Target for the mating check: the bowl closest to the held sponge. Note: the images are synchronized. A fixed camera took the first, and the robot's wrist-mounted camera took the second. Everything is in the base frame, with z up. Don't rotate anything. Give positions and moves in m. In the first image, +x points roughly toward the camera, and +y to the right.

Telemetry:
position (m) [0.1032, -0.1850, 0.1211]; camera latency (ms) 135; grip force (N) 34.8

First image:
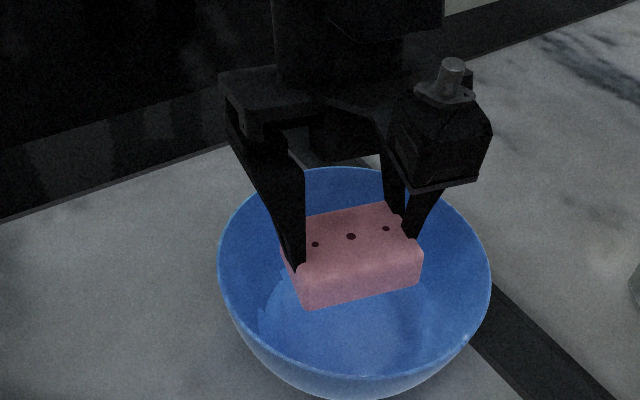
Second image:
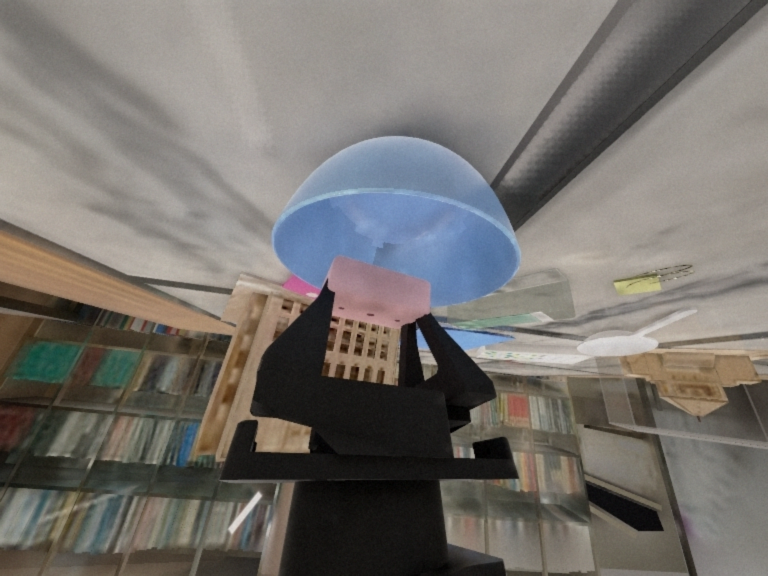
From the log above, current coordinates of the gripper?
[0.1032, -0.1850, 0.1211]
